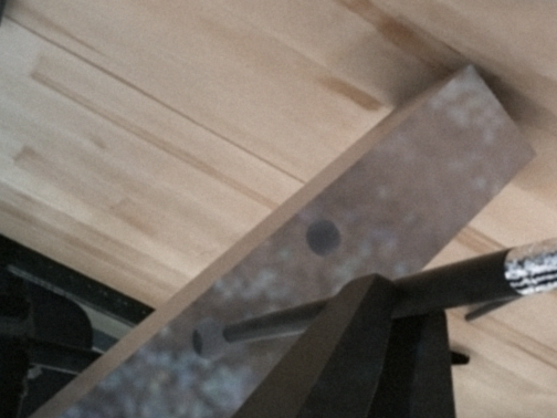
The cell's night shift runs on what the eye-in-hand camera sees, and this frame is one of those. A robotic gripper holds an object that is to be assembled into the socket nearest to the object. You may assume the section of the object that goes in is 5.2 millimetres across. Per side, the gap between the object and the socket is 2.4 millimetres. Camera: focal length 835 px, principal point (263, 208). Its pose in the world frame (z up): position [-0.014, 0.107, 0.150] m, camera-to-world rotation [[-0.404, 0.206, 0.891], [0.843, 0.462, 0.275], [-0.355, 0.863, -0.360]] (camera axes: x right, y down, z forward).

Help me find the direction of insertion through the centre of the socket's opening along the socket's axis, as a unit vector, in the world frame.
[1.00, 0.02, 0.00]

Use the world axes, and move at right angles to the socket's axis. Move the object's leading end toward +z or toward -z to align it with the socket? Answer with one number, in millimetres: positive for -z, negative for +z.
-3

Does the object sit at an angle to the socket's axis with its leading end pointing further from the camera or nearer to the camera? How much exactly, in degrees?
0 deg

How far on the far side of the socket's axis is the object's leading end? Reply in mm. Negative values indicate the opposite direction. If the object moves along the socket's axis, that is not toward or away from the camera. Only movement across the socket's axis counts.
+4

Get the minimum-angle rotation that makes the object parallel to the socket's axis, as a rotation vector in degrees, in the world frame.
[0, 0, 0]
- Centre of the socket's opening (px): (210, 338)
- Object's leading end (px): (228, 334)
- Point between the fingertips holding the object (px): (388, 289)
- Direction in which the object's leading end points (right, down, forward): [-0.39, 0.21, 0.90]
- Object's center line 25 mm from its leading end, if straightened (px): (270, 324)
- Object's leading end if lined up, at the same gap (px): (212, 338)
